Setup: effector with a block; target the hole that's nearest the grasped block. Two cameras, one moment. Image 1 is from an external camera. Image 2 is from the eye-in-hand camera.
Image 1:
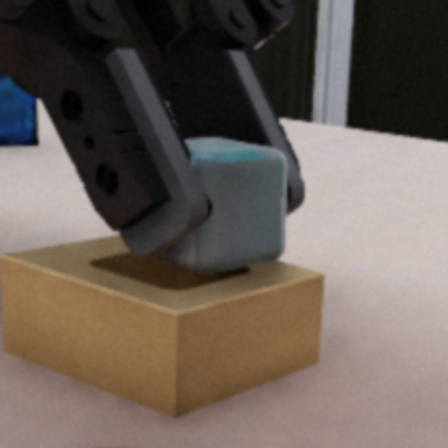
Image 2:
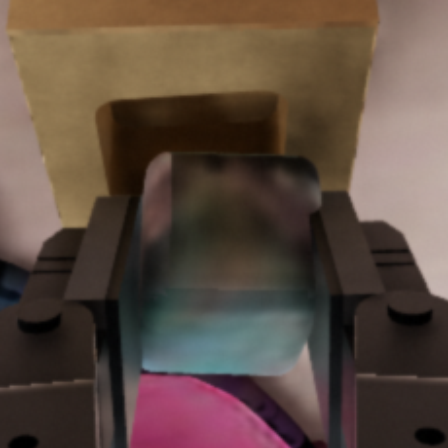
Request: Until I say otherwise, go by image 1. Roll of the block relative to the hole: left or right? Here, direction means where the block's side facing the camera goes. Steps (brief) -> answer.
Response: Across its leading end, its midline runs from [166, 265] to [253, 252]
Matched to the hole, that would run from [172, 267] to [247, 250]
So it's rolled about 9° left
=> left
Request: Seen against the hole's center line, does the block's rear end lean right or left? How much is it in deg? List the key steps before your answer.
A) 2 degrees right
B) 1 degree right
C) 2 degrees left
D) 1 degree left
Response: Leading end at [211, 258]
20 mm back along its center line: [210, 169]
If it were straight, that would be at [214, 170]
The difference has a component of 3.8 px left
At about 4.69 px/mm, that's 3.8 / 4.69 = 0.8 mm
Its rear end leans asin(0.8 / 20) = 2° that way, so its leading end points right
=> C
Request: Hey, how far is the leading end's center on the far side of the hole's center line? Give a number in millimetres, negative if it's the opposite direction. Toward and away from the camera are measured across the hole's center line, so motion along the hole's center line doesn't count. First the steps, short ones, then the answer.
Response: Image 1: leading end at [211, 258], hole at [171, 266]
Image 2: leading end at [223, 194], hole at [192, 151]
Let g be the gap along the axis, d the offset away from image 1's camera, and s the offset to the right in image 1
s ≈ 8.8 mm
In image 1 it looks 2.1 mm out along the axis: 0.96 g + 0.27 d - 0.01 s = 2.1
In image 2 it looks 4.7 mm across the axis (right is positive): 0.71 d + 0.71 s = 4.7
Solving: g = 2.9 mm, d = -2.2 mm
=> -2.2
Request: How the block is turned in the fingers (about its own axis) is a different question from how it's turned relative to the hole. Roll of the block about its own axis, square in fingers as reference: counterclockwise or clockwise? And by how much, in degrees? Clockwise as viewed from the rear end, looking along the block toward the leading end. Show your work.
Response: Across its leading end, its midline runs from [166, 265] to [253, 252]
Square in the fingers, that would run from [172, 267] to [247, 250]
So it's rolled about 9° clockwise
=> clockwise, 9 degrees
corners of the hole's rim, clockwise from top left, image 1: [76, 261], [168, 243], [262, 271], [174, 292]
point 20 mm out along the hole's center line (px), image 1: [172, 178]
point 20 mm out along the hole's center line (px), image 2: [193, 268]
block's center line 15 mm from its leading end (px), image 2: [224, 277]
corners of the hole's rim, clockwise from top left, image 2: [89, 94], [289, 89], [281, 199], [110, 203]
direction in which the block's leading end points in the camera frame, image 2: [-0.01, -0.80, 0.60]
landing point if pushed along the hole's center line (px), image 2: [222, 178]
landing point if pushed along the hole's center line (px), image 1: [211, 271]
